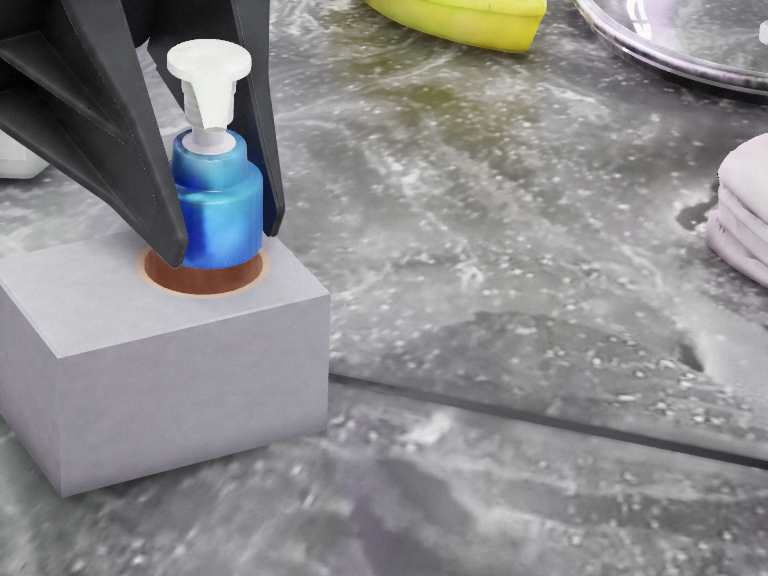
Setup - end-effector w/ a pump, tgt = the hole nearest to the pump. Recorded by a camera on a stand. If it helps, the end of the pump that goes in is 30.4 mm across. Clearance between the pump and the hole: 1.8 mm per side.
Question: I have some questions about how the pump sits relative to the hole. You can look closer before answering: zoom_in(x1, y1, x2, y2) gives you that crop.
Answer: zoom_in(10, 20, 350, 360)
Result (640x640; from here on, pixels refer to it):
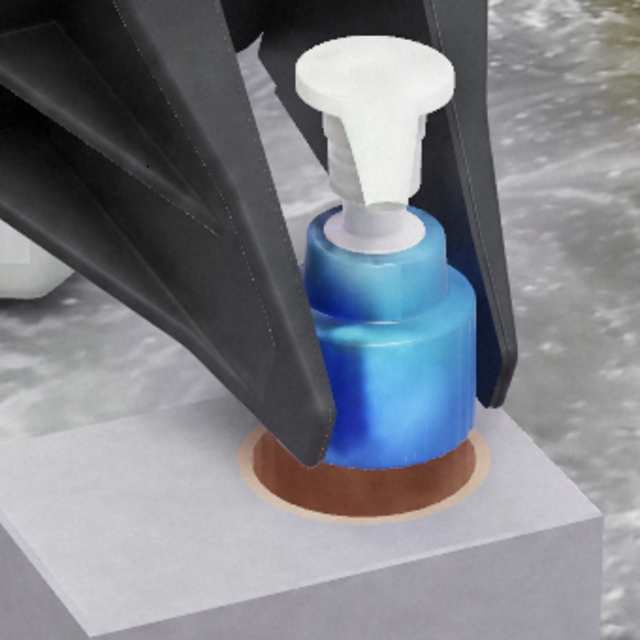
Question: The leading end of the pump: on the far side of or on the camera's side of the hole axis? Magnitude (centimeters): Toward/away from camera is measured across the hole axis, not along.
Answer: Camera's side, 0.25 cm
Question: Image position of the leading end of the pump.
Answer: (373,420)
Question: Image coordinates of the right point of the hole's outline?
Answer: (477,459)
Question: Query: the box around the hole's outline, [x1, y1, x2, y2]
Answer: [252, 402, 476, 517]
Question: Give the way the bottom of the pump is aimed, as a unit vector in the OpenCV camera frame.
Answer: [-0.04, 0.86, 0.51]
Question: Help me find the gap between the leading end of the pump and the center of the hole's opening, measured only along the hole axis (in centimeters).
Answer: 0.81 cm
